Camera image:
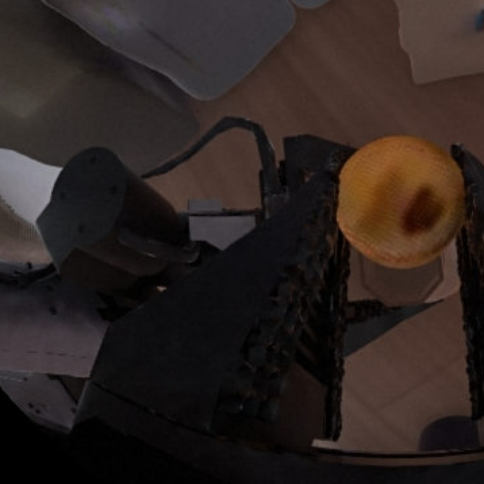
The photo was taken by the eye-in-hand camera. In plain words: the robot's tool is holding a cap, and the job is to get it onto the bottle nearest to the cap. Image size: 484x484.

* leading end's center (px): (402, 213)
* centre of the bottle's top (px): (400, 267)
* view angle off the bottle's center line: 12°
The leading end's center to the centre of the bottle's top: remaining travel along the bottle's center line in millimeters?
Can't tell exactly from nearly end-on: about 1 to 13 mm. A look from the side would settle it.
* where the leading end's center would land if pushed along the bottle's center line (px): (405, 212)
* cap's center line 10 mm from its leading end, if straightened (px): (397, 213)
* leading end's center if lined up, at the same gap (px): (396, 272)
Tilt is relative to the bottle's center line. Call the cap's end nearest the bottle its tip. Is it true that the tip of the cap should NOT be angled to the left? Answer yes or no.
yes
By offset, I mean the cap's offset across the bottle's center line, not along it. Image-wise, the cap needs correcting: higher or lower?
Lower
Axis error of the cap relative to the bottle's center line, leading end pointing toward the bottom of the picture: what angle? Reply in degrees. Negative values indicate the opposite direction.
14
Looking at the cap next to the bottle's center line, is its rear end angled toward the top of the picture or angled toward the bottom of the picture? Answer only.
up
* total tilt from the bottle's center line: 15°
